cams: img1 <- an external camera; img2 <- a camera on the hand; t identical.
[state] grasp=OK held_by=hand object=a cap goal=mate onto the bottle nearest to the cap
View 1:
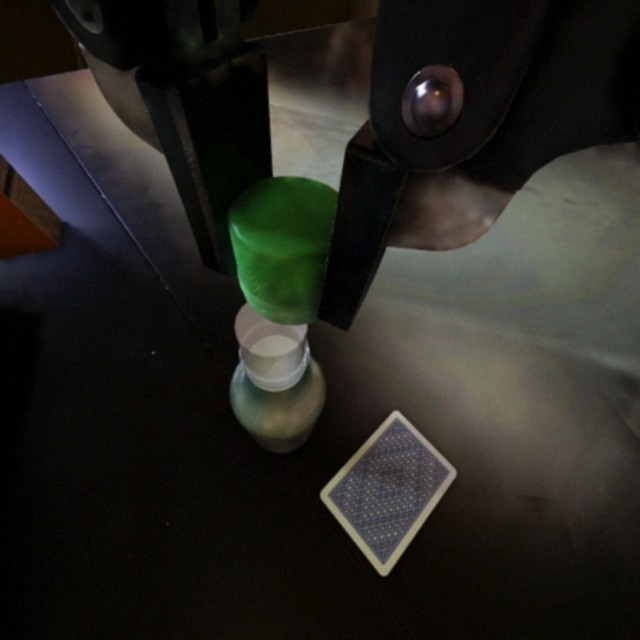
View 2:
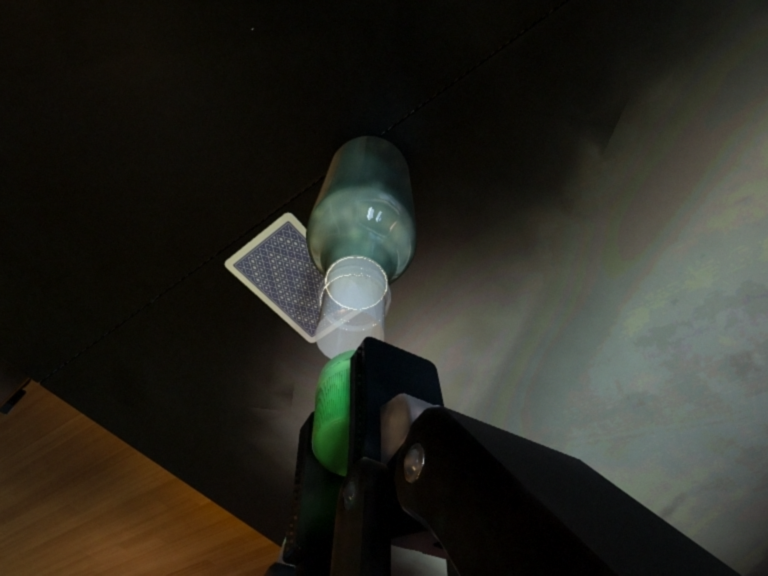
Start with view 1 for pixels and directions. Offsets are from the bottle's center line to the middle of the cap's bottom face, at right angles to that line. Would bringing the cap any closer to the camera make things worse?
No

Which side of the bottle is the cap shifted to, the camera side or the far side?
The far side, 4.4 mm.

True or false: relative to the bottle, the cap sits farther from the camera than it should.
True

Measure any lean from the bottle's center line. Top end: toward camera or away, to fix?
toward

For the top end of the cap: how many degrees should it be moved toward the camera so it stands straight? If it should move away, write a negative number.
+3°

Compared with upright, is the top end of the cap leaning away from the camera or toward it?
away

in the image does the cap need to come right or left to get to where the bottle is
left

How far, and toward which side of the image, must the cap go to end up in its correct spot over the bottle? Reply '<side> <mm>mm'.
left 6.1mm

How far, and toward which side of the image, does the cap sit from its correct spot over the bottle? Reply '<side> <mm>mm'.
right 6.1mm
